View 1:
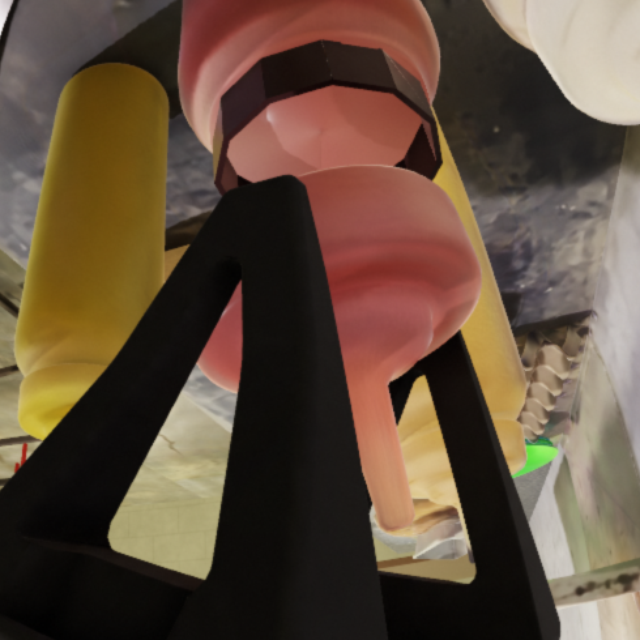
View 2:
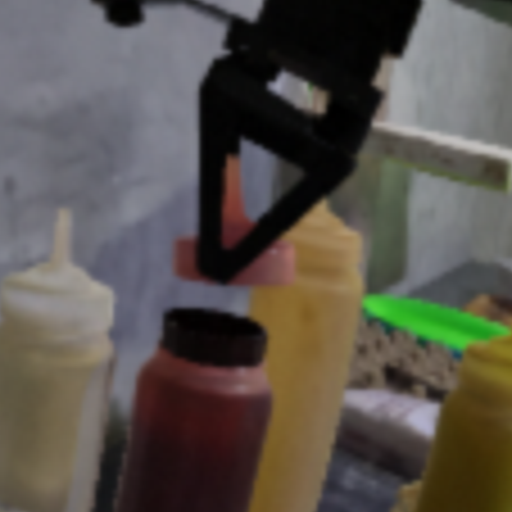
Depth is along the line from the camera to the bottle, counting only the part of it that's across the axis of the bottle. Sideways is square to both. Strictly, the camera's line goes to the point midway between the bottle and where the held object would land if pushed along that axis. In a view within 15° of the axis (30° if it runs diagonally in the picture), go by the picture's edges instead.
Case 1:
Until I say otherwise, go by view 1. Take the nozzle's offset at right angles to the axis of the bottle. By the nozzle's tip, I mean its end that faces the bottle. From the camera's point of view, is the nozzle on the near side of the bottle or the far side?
The far side.
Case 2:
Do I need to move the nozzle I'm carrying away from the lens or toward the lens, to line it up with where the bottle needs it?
I need to move it toward the lens.
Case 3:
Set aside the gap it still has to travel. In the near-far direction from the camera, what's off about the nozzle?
It's too far from the camera.
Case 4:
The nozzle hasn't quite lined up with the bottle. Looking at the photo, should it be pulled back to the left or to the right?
It should be pulled back to the right.
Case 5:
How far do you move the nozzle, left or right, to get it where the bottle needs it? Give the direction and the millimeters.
5 mm right
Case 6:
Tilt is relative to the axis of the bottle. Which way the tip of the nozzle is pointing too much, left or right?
It points too much to the left.
